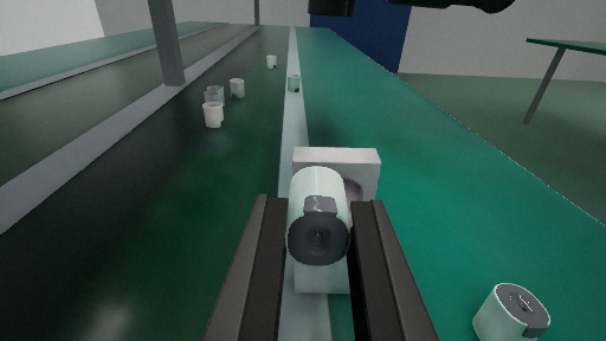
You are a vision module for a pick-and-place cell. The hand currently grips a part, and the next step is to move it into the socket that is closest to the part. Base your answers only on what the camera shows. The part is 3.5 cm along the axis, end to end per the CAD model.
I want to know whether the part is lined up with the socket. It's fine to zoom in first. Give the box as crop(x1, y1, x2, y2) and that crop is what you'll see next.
crop(230, 100, 410, 280)
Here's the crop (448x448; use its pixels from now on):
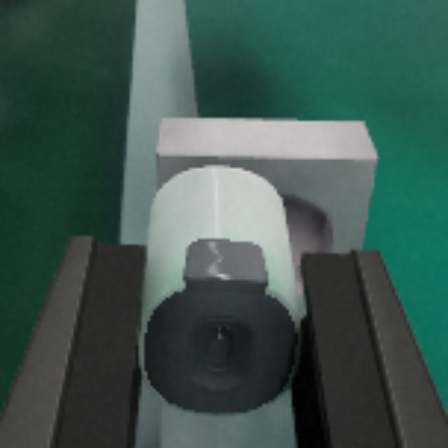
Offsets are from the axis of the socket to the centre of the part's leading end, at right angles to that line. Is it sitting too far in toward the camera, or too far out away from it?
Too far in toward the camera
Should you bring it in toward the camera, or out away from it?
Out away from it
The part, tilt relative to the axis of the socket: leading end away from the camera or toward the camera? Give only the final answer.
away
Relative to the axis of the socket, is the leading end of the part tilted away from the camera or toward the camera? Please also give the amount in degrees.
away, 2.5°
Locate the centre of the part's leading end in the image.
[216, 231]
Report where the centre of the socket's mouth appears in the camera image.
[271, 249]
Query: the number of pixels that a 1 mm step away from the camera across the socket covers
3.5
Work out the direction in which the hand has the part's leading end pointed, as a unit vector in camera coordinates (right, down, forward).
[0.03, -0.48, 0.88]
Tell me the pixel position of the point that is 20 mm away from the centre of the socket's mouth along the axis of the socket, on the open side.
[278, 308]
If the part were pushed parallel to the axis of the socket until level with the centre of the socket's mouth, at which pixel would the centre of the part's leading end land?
[215, 191]
